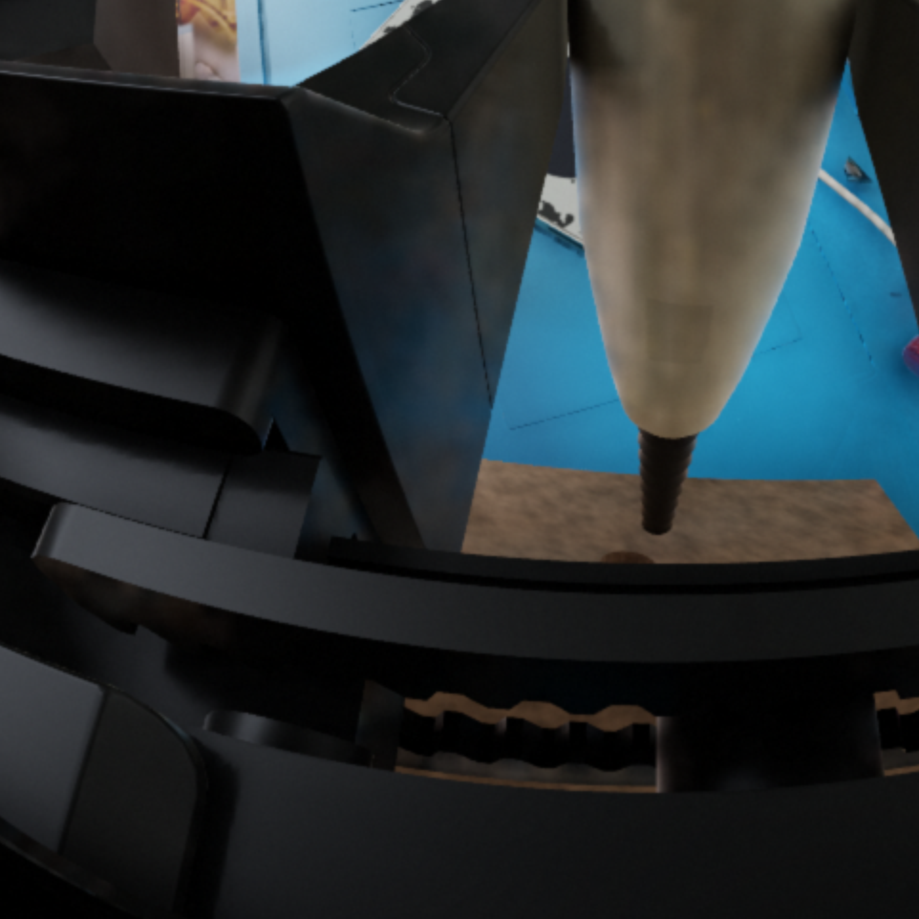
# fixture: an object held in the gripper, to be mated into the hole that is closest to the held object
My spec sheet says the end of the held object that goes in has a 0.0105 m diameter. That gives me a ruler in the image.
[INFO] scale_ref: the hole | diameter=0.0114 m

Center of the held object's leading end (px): (657, 522)
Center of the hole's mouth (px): (628, 566)
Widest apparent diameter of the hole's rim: 59 px
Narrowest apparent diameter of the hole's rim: 30 px
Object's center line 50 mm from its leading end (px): (675, 364)
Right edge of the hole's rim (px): (657, 569)
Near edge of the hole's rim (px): (625, 581)
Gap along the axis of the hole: 7.1 mm
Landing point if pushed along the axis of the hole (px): (652, 550)
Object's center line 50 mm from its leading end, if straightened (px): (690, 296)
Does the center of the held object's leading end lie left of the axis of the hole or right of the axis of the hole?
Right
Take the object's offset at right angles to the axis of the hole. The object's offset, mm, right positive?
4.4 mm
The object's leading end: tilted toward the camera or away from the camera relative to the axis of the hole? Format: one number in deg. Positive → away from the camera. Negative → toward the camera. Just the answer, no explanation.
27
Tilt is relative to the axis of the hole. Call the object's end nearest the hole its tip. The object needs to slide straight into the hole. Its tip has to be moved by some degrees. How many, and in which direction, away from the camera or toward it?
27 degrees, toward the camera.
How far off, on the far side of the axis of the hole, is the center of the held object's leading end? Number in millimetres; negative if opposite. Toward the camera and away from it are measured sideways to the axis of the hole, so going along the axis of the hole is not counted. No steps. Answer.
7.5
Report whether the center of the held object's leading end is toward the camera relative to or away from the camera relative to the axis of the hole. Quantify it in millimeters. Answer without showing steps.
Away, 7.5 mm
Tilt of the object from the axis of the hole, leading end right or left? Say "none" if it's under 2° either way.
none
